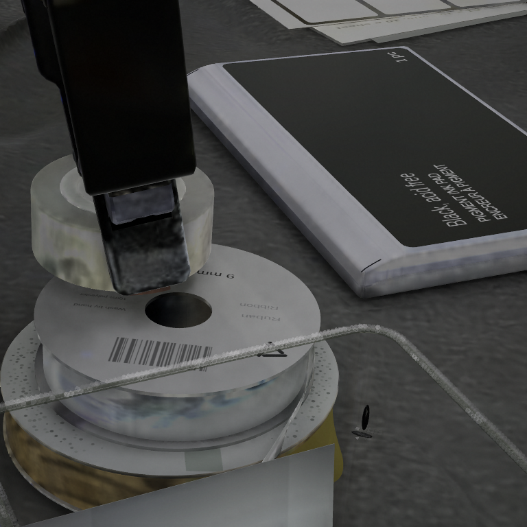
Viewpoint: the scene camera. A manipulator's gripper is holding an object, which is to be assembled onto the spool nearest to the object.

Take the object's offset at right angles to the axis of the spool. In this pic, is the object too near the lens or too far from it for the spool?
Too far
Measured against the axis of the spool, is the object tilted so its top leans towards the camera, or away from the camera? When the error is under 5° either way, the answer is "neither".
neither
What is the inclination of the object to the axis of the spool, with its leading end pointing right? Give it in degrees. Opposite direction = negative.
-0.6
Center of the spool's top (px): (178, 309)
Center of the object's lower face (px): (122, 246)
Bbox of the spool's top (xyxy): [33, 240, 320, 393]
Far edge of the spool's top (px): (177, 239)
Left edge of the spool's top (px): (33, 307)
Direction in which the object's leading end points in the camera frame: [-0.07, 0.86, 0.50]
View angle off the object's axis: 60.1°
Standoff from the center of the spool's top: 9.1 mm
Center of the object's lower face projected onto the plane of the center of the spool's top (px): (122, 272)
